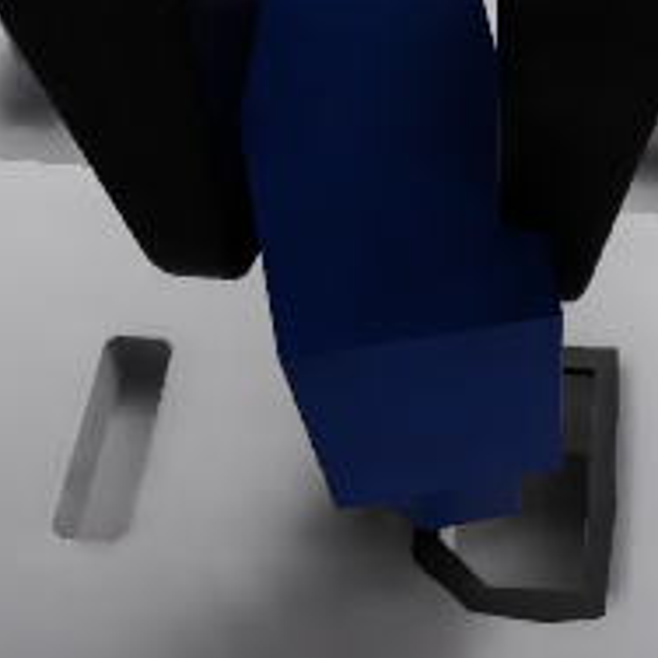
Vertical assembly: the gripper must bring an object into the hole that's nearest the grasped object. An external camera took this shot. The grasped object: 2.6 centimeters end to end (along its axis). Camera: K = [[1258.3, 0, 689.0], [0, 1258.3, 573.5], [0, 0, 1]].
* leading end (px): (432, 411)
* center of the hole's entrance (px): (518, 470)
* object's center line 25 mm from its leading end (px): (385, 154)
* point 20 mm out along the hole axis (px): (515, 272)
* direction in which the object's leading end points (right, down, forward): [-0.10, 0.36, 0.93]
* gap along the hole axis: 5.9 mm
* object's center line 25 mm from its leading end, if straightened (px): (396, 102)
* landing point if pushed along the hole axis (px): (438, 462)
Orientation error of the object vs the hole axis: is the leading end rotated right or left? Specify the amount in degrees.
right, 1°
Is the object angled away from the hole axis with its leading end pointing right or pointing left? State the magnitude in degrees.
right, 1°
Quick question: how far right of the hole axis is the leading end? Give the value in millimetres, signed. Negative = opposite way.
-5.4
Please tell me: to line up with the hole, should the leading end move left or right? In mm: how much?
right, 5.4 mm
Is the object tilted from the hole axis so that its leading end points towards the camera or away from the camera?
away
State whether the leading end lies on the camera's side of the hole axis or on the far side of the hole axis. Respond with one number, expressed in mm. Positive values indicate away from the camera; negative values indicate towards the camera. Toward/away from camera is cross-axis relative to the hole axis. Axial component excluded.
1.0
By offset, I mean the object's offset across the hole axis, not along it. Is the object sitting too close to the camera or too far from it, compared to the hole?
Too far
